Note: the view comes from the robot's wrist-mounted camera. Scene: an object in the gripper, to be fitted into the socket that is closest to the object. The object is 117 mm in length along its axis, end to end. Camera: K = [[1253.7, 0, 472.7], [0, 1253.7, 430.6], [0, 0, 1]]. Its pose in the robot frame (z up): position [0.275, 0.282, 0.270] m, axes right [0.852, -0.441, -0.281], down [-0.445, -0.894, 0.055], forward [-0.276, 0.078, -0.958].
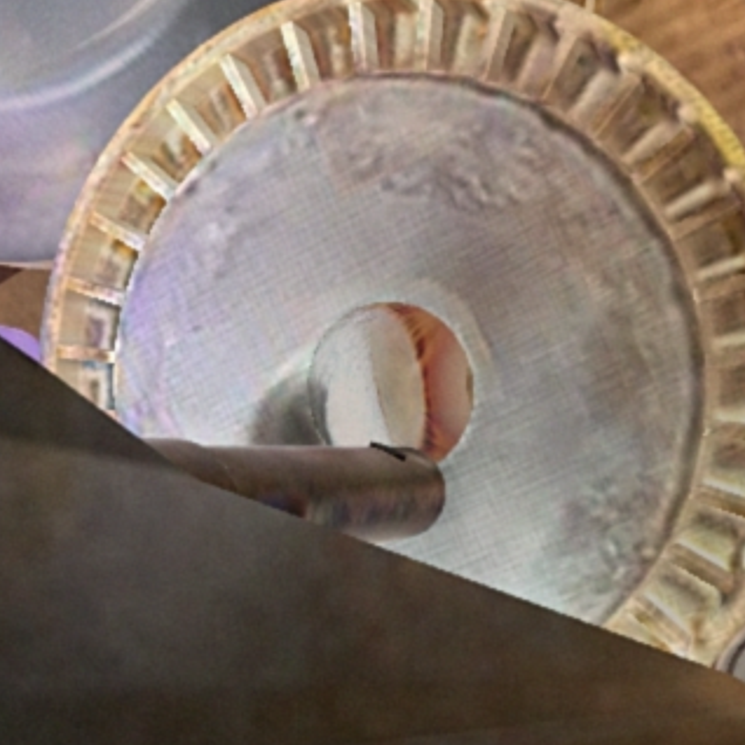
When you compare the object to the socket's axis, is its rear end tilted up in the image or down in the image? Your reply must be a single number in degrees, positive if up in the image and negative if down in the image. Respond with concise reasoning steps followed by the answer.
Leading end at (403,492)
30 mm back along its center line: (325,499)
If it were straight, that would be at (325,515)
The difference has a component of 15.6 px up in the image
At about 7.73 px/mm, that's 15.6 / 7.73 = 2.0 mm
Its rear end leans asin(2.0 / 30) = 4° that way, so its leading end points down in the image
Final answer: 4
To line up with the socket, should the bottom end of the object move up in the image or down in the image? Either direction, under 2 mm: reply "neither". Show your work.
Leading end at (403,492), socket at (389,390)
Gap along the axis ≈ 2.9 mm
Pushed straight in, it lands at (409,490)
Its miss has a component of 101.8 px down in the image
Scale that way ≈ 6.47 px/mm
Offset = 101.8 / 6.47 = 15.7 mm
Final answer: up
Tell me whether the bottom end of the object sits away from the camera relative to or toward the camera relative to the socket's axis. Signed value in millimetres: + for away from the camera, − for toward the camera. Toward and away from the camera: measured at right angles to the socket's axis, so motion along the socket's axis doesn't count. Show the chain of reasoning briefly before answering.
Leading end at (403,492), socket at (389,390)
Gap along the axis ≈ 2.9 mm
Pushed straight in, it lands at (409,490)
Its miss has a component of 1.8 px toward the camera
Scale that way ≈ 6.09 px/mm
Offset = 1.8 / 6.09 = 0.3 mm
Final answer: -0.3
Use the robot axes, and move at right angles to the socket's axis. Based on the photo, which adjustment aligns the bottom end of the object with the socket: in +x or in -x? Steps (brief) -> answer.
Move down in the image ≈ -15.7 mm, along [-0.28, -0.96, 0.00]
Move away from the camera ≈ 0.3 mm, along [-0.96, 0.28, 0.00]
x: -15.7 × -0.28 + 0.3 × -0.96 = 4.1 mm
Final answer: +x
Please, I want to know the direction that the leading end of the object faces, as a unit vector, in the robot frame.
[-0.03, -0.06, -1.00]
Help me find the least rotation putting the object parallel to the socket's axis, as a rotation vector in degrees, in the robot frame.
[4, -2, 0]
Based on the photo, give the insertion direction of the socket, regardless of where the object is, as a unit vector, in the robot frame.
[0.00, 0.00, -1.00]
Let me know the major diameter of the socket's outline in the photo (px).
178 px
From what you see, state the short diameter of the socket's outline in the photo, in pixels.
165 px
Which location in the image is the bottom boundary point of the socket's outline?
(405,477)
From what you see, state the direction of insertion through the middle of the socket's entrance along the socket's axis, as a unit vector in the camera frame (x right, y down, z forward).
[0.28, -0.06, 0.96]
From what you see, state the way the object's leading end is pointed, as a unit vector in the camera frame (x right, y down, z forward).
[0.28, 0.01, 0.96]
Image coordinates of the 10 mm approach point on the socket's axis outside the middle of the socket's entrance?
(365,392)
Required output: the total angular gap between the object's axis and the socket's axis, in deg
4 degrees
